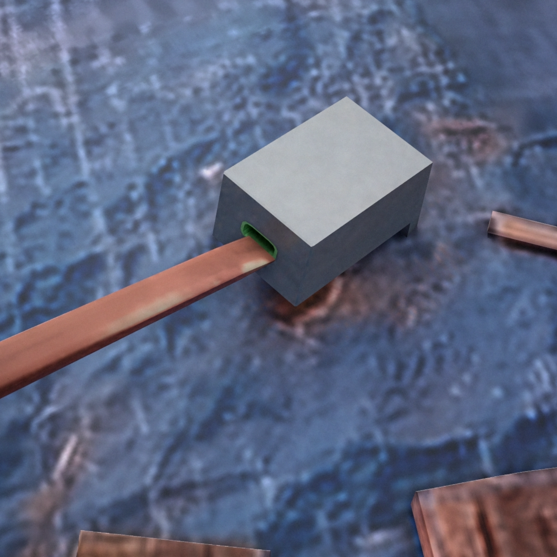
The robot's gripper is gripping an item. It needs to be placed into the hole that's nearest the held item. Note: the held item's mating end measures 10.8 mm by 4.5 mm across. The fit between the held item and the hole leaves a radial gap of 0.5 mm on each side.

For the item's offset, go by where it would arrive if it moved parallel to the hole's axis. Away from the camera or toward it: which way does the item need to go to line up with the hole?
away

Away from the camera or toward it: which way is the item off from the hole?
toward

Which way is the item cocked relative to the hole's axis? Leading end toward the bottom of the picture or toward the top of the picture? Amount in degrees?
Down, 7 degrees

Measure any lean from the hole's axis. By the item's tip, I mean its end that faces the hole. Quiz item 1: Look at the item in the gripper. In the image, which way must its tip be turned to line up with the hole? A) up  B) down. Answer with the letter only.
A

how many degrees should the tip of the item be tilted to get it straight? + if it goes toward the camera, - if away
+13°

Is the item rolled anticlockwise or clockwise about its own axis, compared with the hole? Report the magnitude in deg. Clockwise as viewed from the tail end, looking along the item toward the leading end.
Clockwise, 2 degrees

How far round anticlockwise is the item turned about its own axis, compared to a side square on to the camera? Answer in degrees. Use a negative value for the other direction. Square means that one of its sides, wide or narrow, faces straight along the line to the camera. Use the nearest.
+31

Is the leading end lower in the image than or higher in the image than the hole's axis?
Lower

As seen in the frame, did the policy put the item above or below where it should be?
Below
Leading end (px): x=261, y=248
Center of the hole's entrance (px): x=258, y=240
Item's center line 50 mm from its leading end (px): x=127, y=309
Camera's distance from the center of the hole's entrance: 32.7 cm
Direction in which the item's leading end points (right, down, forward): [0.63, -0.31, 0.71]
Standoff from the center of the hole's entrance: 2 mm
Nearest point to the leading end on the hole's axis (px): x=252, y=244
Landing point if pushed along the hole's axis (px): x=267, y=244
